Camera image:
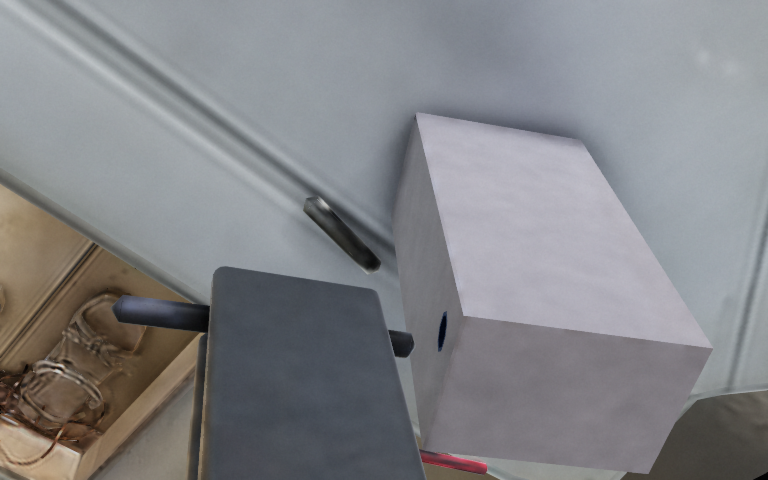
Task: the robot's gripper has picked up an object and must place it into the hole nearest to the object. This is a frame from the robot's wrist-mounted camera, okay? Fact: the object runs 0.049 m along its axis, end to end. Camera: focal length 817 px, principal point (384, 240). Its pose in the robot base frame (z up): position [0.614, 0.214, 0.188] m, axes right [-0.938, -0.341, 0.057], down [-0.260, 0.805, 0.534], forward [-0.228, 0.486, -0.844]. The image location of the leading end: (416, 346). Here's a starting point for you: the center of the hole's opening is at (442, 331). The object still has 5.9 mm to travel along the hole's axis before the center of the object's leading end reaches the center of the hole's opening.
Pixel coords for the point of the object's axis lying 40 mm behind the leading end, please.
(169, 315)
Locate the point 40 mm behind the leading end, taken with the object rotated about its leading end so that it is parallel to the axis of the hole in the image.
(170, 315)
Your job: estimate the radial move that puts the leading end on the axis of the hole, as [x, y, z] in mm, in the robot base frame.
[-0.3, 2.1, -7.7]
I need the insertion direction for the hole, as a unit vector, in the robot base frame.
[-0.99, -0.14, 0.00]
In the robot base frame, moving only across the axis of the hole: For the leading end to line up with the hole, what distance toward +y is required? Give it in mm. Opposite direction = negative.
2.1
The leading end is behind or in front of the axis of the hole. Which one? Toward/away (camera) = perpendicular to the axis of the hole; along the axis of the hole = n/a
In front
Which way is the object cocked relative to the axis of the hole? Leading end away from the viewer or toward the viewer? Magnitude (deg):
Away, 7°
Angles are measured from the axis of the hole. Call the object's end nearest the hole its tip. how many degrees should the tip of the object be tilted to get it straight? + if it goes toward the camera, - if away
+7°
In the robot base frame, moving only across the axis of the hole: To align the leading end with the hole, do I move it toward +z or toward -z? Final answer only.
-z
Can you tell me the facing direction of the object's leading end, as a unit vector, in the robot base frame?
[-0.99, -0.07, -0.09]
